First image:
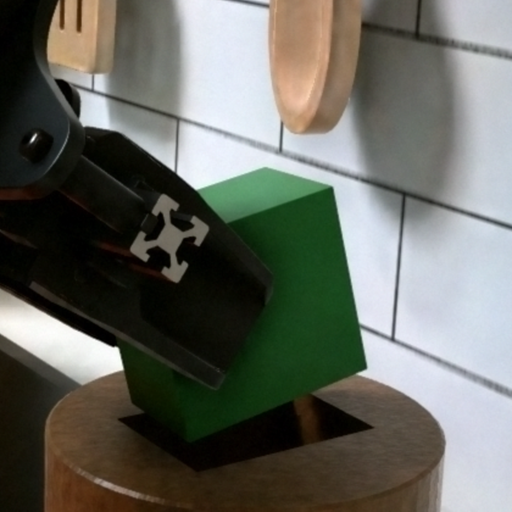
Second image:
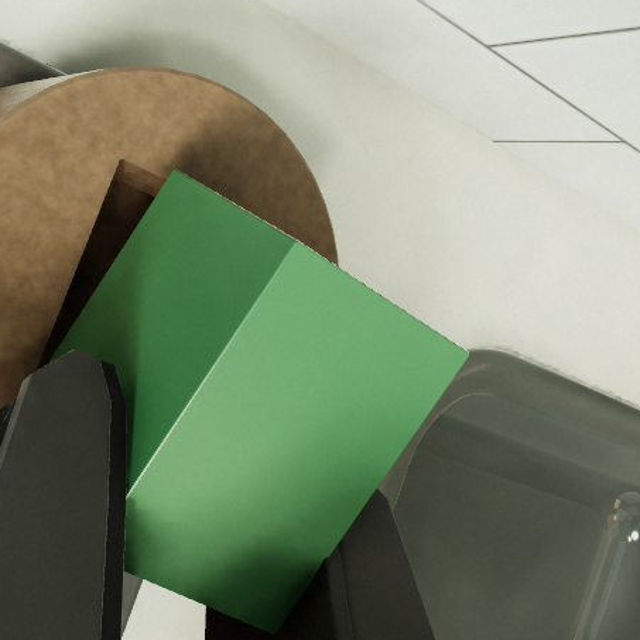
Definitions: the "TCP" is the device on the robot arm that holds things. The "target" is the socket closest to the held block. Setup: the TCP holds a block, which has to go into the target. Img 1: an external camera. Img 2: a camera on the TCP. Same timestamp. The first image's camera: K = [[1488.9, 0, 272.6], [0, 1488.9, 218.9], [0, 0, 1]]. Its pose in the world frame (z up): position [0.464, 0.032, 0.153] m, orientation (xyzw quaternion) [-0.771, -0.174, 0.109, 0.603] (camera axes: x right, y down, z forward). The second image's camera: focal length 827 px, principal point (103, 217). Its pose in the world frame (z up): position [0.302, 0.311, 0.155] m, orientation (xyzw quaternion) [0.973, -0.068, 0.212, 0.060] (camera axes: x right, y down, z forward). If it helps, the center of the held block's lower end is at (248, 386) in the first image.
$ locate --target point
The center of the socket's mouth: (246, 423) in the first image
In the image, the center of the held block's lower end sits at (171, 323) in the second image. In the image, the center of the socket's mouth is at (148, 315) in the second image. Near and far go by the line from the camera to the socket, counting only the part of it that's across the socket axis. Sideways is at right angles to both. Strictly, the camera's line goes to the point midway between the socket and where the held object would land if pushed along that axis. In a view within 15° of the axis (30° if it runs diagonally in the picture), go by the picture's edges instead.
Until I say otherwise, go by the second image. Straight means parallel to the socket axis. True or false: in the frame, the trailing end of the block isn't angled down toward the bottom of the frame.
False
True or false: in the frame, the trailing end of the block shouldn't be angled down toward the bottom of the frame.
True
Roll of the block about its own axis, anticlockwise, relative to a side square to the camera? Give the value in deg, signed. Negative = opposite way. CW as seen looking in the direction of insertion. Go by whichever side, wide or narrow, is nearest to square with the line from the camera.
+17
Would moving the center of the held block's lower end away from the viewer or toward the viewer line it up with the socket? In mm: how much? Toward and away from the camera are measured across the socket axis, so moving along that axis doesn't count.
0 mm
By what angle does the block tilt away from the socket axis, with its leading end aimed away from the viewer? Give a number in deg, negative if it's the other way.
+6
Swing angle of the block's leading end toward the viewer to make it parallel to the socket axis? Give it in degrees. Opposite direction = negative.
+6
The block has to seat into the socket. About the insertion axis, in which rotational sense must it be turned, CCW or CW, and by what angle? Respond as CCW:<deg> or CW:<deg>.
CCW:7
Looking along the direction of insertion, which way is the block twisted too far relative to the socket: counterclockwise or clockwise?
clockwise
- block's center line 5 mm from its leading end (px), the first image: (243, 362)
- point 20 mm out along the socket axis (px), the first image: (250, 324)
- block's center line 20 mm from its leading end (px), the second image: (224, 382)
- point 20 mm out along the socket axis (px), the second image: (219, 345)
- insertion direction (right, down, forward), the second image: [-0.42, -0.09, 0.90]
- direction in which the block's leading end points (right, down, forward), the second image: [-0.25, -0.25, 0.94]
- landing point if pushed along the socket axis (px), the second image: (147, 313)
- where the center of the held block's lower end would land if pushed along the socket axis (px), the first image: (247, 422)
